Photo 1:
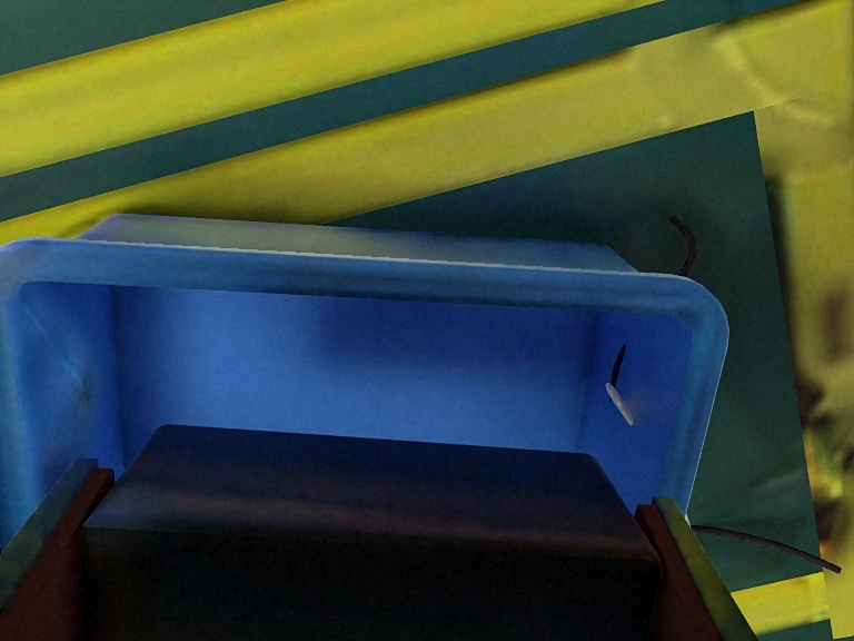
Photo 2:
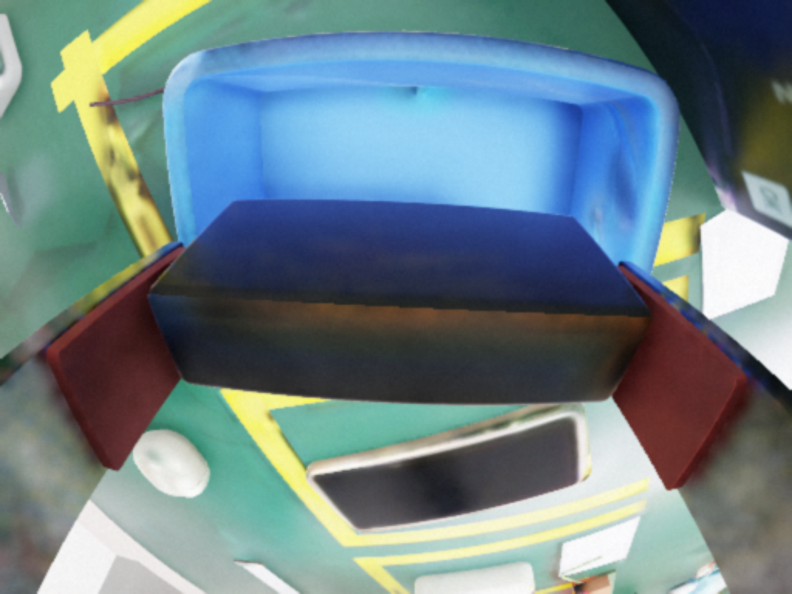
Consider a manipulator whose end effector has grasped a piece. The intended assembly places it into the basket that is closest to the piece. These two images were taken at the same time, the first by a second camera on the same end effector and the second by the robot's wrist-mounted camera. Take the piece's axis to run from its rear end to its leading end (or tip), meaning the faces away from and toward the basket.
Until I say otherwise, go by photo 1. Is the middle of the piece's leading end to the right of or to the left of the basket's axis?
right
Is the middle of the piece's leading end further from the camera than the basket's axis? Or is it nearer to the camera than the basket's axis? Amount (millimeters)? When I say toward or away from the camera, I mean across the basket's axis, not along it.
nearer, 3.5 mm
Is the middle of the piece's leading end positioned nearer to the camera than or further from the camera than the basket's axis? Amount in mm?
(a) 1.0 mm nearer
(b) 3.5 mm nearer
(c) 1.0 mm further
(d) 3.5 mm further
b
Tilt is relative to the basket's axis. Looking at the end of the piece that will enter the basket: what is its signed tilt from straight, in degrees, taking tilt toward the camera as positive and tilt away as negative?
-9°
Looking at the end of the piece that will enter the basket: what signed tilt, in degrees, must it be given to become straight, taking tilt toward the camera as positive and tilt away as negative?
9°
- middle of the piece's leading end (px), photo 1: (376, 488)
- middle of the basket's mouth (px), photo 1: (354, 486)
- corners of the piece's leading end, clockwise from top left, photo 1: (158, 420), (595, 451), (579, 552), (157, 527)
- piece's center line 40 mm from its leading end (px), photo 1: (374, 603)
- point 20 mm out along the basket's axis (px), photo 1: (352, 547)
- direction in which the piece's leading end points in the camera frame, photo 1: [-0.05, -0.24, 0.97]
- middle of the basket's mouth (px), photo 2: (421, 222)
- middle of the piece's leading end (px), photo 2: (402, 242)
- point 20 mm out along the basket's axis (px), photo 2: (422, 247)
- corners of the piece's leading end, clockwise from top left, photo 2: (231, 198), (575, 214), (554, 288), (245, 274)
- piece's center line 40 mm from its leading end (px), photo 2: (399, 354)
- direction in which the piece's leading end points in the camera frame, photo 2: [0.03, -0.58, 0.81]
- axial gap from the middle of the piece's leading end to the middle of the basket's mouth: 6.0 mm
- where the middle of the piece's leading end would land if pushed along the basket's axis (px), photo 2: (403, 235)
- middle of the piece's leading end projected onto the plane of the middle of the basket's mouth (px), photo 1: (376, 472)
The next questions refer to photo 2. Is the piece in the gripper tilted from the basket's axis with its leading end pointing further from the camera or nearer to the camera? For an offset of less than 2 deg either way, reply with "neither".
nearer
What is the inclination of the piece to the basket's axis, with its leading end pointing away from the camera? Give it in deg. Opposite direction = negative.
-9
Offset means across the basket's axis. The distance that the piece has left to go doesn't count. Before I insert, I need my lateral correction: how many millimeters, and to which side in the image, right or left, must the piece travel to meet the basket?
4.5 mm, right
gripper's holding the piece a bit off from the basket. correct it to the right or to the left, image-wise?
to the right
